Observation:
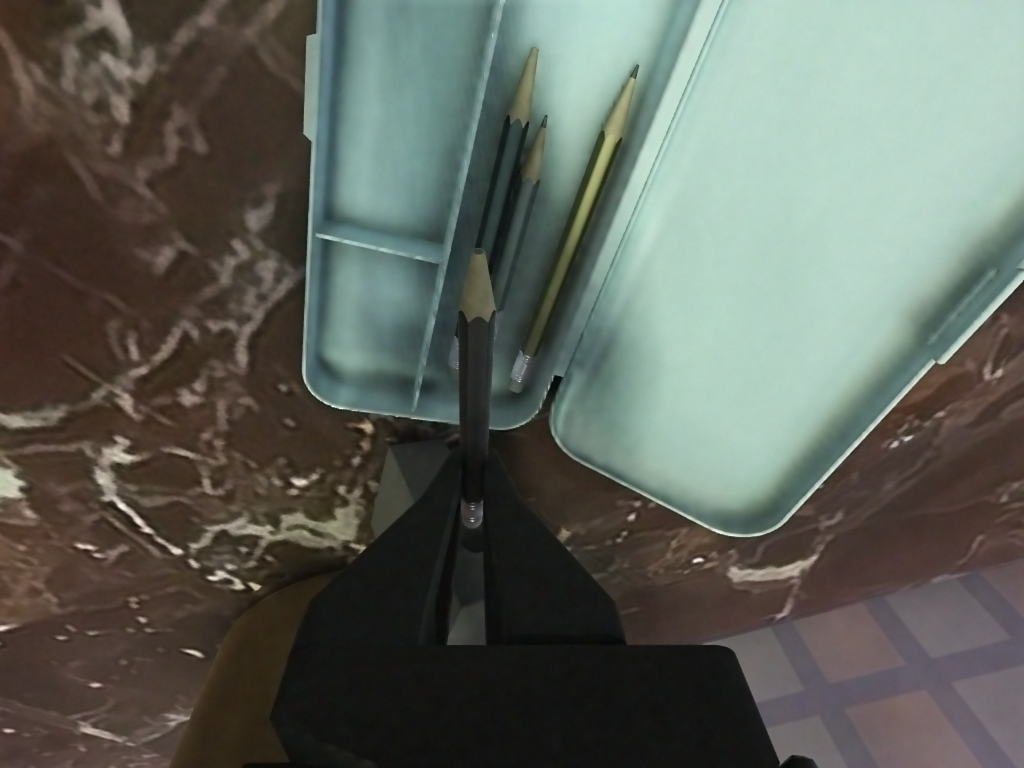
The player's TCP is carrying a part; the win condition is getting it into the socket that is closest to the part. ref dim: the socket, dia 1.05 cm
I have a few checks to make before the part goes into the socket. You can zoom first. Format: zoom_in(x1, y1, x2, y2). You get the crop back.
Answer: zoom_in(410, 450, 550, 590)
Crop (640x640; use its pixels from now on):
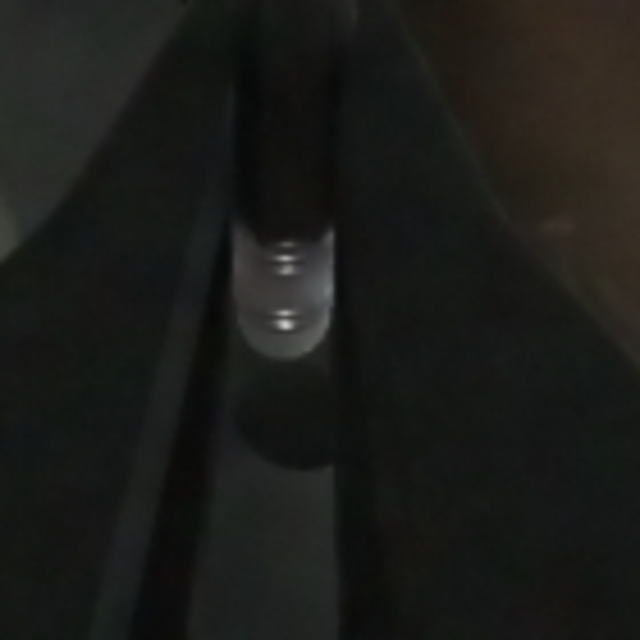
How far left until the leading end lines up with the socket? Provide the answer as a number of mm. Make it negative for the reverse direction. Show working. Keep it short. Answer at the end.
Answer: Leading end at (284, 321), socket at (293, 413)
Gap along the axis ≈ 12.8 mm
Pushed straight in, it lands at (242, 421)
Its miss has a component of 44.3 px left
Scale that way ≈ 12.41 px/mm
Offset = 44.3 / 12.41 = 3.6 mm
Answer: -3.6
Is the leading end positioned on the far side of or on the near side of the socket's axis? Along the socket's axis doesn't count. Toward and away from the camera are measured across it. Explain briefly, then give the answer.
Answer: Leading end at (284, 321), socket at (293, 413)
Gap along the axis ≈ 12.8 mm
Pushed straight in, it lands at (242, 421)
Its miss has a component of 28.1 px to the near side
Scale that way ≈ 10.24 px/mm
Offset = 28.1 / 10.24 = 2.7 mm
Answer: near side
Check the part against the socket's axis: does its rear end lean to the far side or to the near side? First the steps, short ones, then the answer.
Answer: Leading end at (284, 321)
30 mm back along its center line: (289, 107)
If it were straight, that would be at (396, 49)
The difference has a component of 80.5 px to the near side
At about 10.15 px/mm, that's 80.5 / 10.15 = 7.9 mm
Its rear end leans asin(7.9 / 30) = 15° that way, so its leading end points to the far side
Answer: near side
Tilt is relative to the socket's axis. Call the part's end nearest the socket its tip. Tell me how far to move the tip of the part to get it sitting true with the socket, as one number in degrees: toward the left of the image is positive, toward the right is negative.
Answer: 10°
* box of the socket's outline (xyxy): [230, 359, 356, 470]
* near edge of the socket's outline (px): (272, 464)
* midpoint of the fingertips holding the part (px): (291, 52)
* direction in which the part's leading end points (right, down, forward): [-0.07, 0.69, 0.72]
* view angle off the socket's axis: 39°
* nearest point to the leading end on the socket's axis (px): (337, 314)
